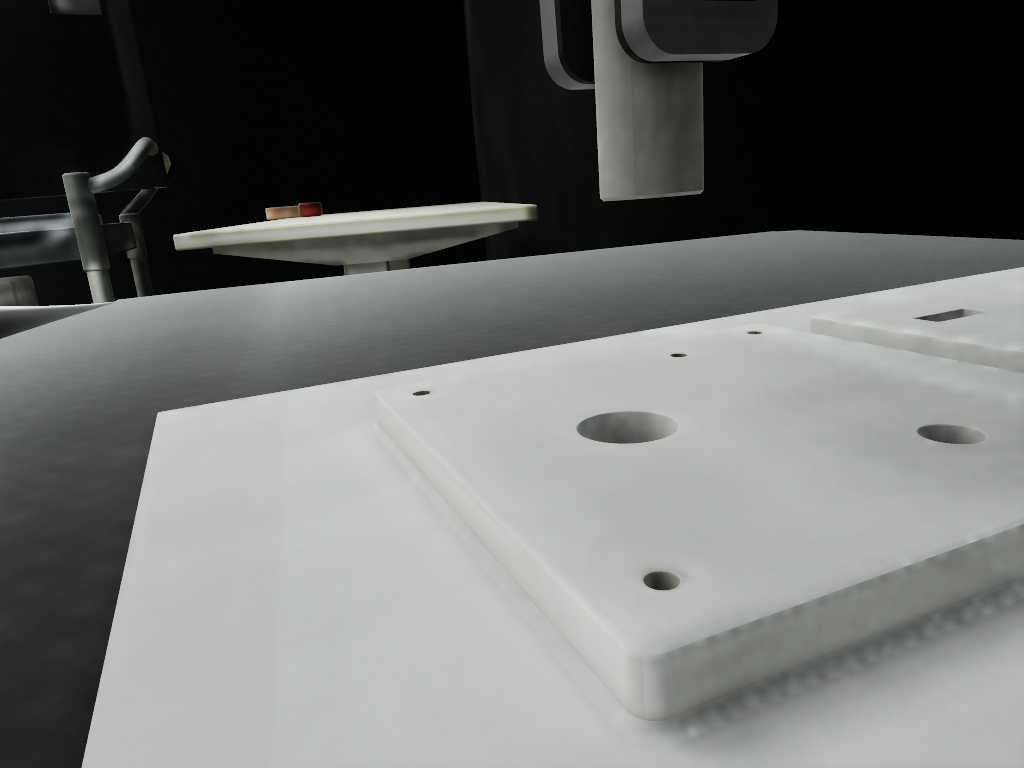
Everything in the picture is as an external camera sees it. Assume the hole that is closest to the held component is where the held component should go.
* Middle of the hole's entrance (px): [627, 425]
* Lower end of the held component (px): [651, 197]
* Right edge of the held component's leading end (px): [704, 193]
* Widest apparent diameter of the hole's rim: 101 px
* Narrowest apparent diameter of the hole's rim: 32 px
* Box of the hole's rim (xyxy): [577, 410, 678, 442]
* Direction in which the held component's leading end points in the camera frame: [0.08, 0.97, 0.25]
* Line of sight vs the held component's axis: 89°
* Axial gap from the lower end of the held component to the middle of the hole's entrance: 38 mm
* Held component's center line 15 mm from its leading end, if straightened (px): [648, 96]
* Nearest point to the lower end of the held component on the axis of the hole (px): [618, 199]
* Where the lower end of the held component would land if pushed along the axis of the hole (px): [657, 425]

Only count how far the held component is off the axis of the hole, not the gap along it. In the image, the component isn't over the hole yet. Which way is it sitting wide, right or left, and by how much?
Right, 5 mm

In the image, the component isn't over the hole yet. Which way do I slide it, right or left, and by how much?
Left, 5 mm
